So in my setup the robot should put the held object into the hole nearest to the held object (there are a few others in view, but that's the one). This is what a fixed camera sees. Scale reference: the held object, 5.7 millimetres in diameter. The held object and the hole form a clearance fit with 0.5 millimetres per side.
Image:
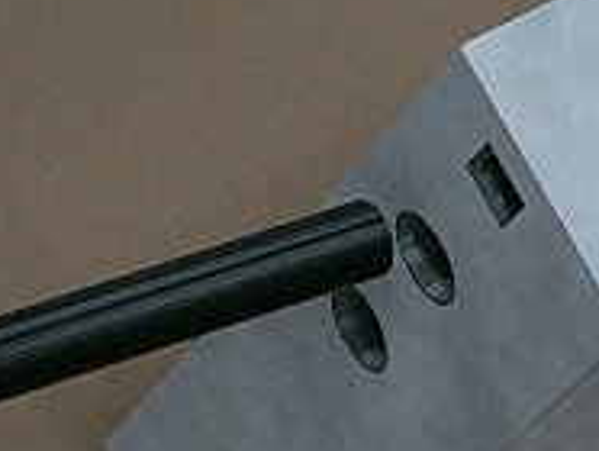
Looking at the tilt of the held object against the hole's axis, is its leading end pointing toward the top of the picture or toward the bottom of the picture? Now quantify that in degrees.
down, 7 deg
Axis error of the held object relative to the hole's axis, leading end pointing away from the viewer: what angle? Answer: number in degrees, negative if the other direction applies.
11
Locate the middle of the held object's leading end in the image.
(368, 238)
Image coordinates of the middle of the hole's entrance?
(425, 258)
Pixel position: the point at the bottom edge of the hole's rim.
(446, 300)
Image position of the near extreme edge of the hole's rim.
(442, 249)
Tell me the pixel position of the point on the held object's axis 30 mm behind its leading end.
(31, 348)
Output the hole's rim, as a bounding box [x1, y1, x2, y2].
[398, 215, 452, 301]
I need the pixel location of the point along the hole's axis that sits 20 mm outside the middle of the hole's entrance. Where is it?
(194, 373)
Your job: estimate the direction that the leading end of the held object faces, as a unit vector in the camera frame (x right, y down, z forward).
[0.80, -0.24, 0.55]
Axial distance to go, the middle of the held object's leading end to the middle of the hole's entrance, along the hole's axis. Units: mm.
3.5 mm
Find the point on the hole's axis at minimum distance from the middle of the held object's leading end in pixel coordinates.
(386, 277)
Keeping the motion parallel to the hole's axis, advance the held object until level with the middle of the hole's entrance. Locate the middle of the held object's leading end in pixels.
(408, 218)
